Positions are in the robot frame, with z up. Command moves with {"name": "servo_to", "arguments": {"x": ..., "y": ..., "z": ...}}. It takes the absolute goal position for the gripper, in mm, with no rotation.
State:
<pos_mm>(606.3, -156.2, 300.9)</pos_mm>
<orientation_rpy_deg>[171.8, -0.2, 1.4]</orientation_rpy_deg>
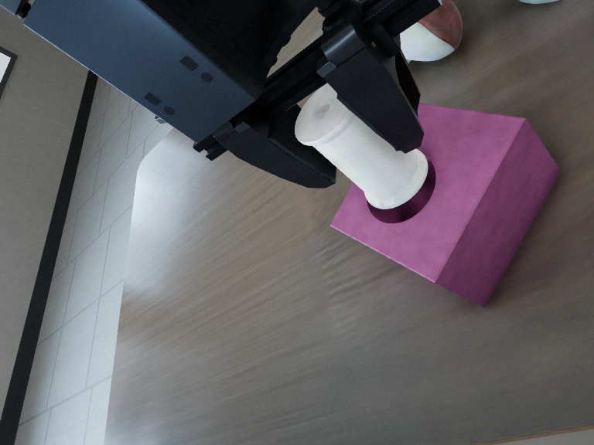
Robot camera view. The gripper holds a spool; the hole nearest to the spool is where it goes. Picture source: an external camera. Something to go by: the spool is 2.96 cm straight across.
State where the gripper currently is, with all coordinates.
(606.3, -156.2, 300.9)

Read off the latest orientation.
[171.8, -0.2, 1.4]

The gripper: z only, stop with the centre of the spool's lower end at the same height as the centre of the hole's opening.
{"name": "servo_to", "arguments": {"x": 606.3, "y": -156.2, "z": 298.4}}
